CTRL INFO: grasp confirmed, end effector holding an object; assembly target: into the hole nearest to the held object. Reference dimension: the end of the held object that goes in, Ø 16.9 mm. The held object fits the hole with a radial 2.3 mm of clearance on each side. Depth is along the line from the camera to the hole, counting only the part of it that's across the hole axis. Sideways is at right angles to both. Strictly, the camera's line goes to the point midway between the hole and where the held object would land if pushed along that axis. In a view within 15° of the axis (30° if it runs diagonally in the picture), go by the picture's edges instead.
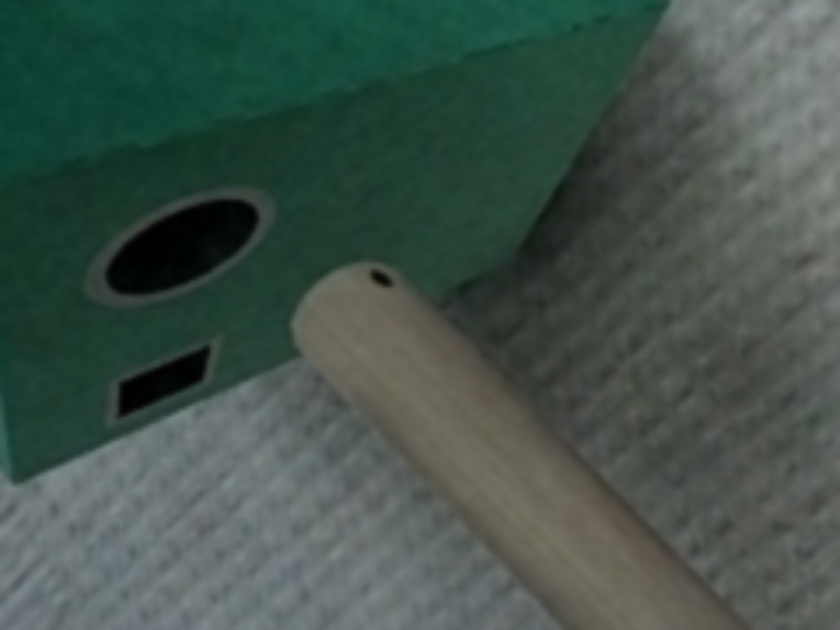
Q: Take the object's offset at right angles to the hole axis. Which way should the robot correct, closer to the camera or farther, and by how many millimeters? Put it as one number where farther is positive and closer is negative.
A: +7.9 mm
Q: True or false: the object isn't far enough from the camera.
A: True
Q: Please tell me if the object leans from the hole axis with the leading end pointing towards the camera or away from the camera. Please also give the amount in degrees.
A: Away, 15°
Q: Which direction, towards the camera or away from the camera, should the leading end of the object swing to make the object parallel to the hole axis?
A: Towards
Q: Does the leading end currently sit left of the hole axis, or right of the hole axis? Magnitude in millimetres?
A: Right, 11.8 mm
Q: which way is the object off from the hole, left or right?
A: right
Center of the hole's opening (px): (185, 248)
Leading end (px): (342, 302)
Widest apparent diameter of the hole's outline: 166 px
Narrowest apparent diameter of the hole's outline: 69 px
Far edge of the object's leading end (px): (361, 328)
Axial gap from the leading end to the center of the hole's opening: 20.6 mm
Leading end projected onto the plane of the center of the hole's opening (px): (247, 183)
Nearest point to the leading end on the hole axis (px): (277, 363)
